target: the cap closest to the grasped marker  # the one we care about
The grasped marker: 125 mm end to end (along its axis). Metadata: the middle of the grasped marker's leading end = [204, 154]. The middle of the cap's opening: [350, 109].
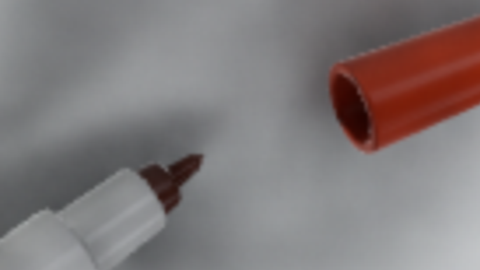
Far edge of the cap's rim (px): [338, 113]
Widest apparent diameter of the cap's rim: 72 px
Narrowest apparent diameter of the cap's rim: 27 px
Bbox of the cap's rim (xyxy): [333, 75, 369, 142]
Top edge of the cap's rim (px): [337, 75]
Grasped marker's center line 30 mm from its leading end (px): [52, 264]
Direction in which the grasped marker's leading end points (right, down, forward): [0.74, -0.54, 0.40]
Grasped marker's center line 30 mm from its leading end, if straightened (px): [26, 223]
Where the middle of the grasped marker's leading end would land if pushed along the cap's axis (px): [348, 99]
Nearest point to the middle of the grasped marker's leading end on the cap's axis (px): [207, 165]
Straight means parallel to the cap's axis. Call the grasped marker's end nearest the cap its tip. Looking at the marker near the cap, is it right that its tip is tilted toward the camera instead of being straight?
No
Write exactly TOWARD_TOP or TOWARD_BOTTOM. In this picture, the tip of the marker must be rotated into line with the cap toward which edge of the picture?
TOWARD_BOTTOM
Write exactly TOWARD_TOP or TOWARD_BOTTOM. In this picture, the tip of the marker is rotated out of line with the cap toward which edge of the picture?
TOWARD_TOP
